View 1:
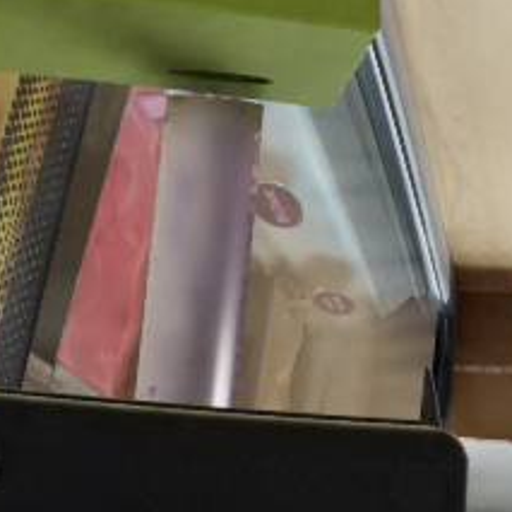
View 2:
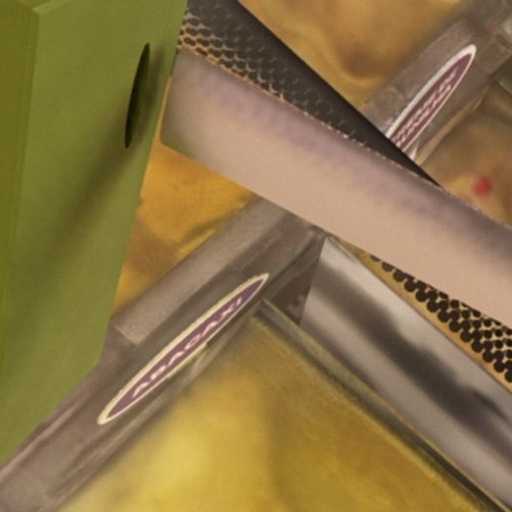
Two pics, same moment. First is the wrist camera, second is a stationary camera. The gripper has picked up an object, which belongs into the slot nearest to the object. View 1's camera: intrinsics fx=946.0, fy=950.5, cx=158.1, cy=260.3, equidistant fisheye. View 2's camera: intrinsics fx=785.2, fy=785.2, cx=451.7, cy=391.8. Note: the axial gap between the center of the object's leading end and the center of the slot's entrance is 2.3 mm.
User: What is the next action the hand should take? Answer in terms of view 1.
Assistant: Swing the object's back end 5° towards the camera, pivoting on its leading end. Shift the object 0.6 mm right and 5.0 mm towards the camera. Then guide it straight in.
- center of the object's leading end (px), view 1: (215, 99)
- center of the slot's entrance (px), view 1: (221, 76)
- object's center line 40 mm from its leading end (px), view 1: (191, 339)
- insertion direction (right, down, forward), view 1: [0.11, -0.98, 0.19]
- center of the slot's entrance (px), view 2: (136, 98)
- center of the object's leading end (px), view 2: (170, 95)
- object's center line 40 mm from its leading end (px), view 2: (423, 233)
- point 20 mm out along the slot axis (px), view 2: (268, 178)
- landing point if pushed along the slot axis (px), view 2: (156, 86)
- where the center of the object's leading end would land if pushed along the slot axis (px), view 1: (216, 87)

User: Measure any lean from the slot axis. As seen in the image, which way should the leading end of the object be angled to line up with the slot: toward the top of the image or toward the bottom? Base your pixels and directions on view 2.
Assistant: top

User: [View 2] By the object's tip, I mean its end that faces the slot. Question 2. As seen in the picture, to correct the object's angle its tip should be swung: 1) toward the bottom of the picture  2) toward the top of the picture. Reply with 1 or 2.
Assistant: 2
